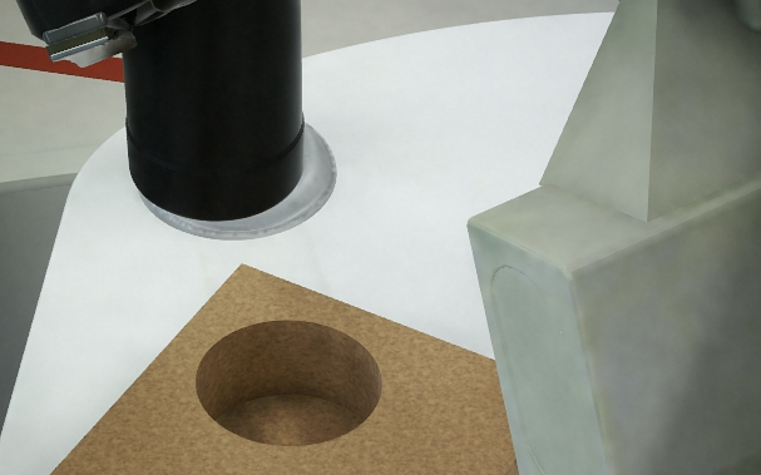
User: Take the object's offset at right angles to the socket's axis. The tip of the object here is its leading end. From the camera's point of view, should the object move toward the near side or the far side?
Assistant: Toward the near side.
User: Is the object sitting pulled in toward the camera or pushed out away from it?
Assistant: Pushed out away from the camera, 20.8 mm.
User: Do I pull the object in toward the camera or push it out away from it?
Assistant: Pull it in toward the camera, 20.8 mm.
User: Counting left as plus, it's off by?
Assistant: 12.4 mm
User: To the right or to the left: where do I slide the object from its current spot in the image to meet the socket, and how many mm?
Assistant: To the right, 12.4 mm
